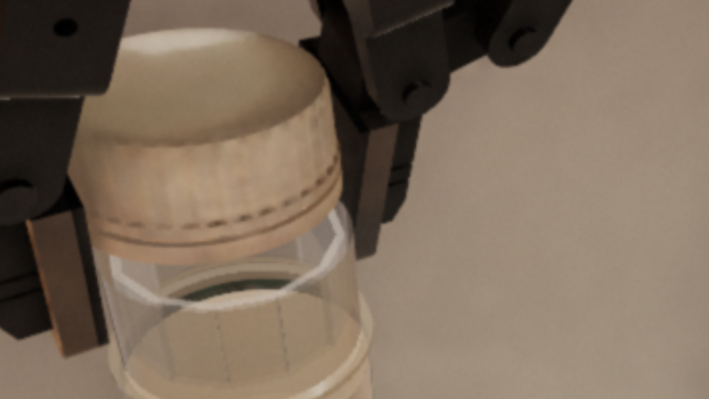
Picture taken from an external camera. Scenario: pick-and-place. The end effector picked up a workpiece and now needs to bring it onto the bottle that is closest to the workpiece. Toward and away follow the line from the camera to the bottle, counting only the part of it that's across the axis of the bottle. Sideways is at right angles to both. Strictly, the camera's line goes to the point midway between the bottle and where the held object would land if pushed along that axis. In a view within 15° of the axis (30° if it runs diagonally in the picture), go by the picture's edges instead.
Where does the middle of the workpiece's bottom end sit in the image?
x=208, y=190
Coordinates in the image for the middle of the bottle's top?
x=228, y=237
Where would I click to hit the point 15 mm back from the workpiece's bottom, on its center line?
x=192, y=104
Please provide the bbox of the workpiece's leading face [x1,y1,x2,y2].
[64, 127, 342, 265]
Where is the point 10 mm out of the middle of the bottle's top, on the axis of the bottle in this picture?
x=219, y=184
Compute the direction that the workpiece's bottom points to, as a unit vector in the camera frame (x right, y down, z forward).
[-0.07, 0.81, 0.58]
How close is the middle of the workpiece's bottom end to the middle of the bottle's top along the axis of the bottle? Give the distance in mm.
6 mm
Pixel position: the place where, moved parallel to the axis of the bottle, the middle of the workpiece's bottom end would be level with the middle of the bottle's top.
x=214, y=222
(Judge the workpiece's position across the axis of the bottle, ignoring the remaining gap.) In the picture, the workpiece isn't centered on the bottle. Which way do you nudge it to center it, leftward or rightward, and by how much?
Rightward, 2 mm
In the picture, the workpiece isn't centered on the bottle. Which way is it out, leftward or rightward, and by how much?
Leftward, 2 mm
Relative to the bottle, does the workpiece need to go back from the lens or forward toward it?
Forward toward the lens, 5 mm.
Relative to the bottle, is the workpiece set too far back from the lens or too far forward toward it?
Too far back from the lens, 5 mm.
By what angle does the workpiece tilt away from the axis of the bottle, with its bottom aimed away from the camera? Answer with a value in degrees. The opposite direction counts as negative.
-1
